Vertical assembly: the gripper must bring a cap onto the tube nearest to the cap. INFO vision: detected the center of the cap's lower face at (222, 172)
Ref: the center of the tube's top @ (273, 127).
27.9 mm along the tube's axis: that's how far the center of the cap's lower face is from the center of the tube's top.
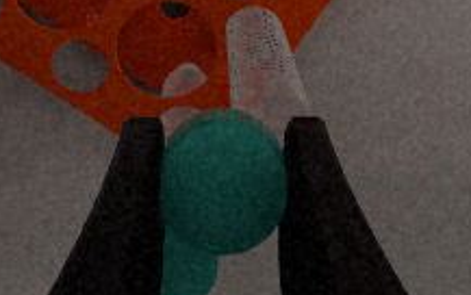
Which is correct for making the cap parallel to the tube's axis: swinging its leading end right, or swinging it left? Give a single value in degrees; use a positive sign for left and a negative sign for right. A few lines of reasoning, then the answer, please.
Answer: Leading end at (222, 172)
10 mm back along its center line: (223, 186)
If it were straight, that would be at (223, 205)
The difference has a component of 1.9 px right
At about 6.52 px/mm, that's 1.9 / 6.52 = 0.3 mm
Its rear end leans asin(0.3 / 10) = 2° that way, so its leading end points left
=> -2
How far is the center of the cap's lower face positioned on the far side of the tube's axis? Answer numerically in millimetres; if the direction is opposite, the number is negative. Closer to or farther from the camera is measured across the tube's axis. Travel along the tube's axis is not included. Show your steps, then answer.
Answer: Leading end at (222, 172), tube at (273, 127)
Gap along the axis ≈ 27.9 mm
Pushed straight on, it lands at (220, 104)
Its miss has a component of 28.5 px to the near side
Scale that way ≈ 4.62 px/mm
Offset = 28.5 / 4.62 = 6.2 mm
=> -6.2
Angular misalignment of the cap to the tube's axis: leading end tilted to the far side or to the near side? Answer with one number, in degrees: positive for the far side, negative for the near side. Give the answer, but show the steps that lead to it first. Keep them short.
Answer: Leading end at (222, 172)
10 mm back along its center line: (223, 186)
If it were straight, that would be at (223, 205)
The difference has a component of 17.4 px to the near side
At about 6.08 px/mm, that's 17.4 / 6.08 = 2.9 mm
Its rear end leans asin(2.9 / 10) = 17° that way, so its leading end points to the far side
=> 17
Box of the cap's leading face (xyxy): [159, 107, 285, 239]
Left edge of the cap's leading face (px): (158, 179)
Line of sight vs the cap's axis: 12 deg
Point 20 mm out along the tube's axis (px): (283, 176)
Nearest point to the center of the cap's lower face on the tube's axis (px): (287, 200)
